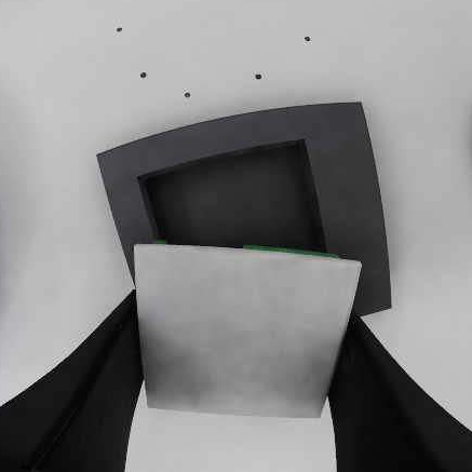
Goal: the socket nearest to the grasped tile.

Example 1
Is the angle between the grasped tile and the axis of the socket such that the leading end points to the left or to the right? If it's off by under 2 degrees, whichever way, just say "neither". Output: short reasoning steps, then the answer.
Leading end at [241, 311]
20 mm back along its center line: [241, 342]
If it were straight, that would be at [249, 334]
The difference has a component of 7.8 px to the left
At about 3.52 px/mm, that's 7.8 / 3.52 = 2.2 mm
Its tail end leans asin(2.2 / 20) = 6° that way, so its leading end points to the right
Final answer: right

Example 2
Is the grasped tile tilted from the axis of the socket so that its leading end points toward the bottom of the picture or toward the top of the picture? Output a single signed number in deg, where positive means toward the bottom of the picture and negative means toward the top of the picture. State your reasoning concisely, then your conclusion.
Leading end at [241, 311]
20 mm back along its center line: [241, 342]
If it were straight, that would be at [249, 334]
The difference has a component of 7.6 px toward the bottom of the picture
At about 3.24 px/mm, that's 7.6 / 3.24 = 2.3 mm
Its tail end leans asin(2.3 / 20) = 7° that way, so its leading end points toward the top of the picture
Final answer: -7

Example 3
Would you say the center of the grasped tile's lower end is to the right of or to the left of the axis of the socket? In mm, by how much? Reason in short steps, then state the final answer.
Leading end at [241, 311], socket at [237, 219]
Gap along the axis ≈ 8.7 mm
Pushed straight in, it lands at [238, 303]
Its miss has a component of 0.8 px to the right
Scale that way ≈ 2.84 px/mm
Offset = 0.8 / 2.84 = 0.3 mm
Final answer: right, 0.3 mm

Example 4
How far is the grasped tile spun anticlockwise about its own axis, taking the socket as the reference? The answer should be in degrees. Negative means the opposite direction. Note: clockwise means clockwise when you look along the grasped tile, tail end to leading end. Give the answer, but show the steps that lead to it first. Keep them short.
Across its leading end, its midline runs from [156, 306] to [323, 317]
Matched to the socket, that would run from [161, 328] to [325, 295]
So it's rolled about 17° clockwise
Final answer: -17

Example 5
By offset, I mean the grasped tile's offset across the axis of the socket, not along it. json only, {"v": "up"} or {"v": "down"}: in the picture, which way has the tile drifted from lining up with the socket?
{"v": "down"}

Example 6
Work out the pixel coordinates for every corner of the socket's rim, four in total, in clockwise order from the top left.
[136, 176], [304, 138], [329, 265], [173, 304]

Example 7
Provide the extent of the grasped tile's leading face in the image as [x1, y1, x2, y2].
[155, 240, 336, 371]

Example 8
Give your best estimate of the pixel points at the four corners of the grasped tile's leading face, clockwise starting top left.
[155, 240], [336, 254], [311, 371], [160, 361]

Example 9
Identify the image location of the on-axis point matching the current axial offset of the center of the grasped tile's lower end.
[240, 220]
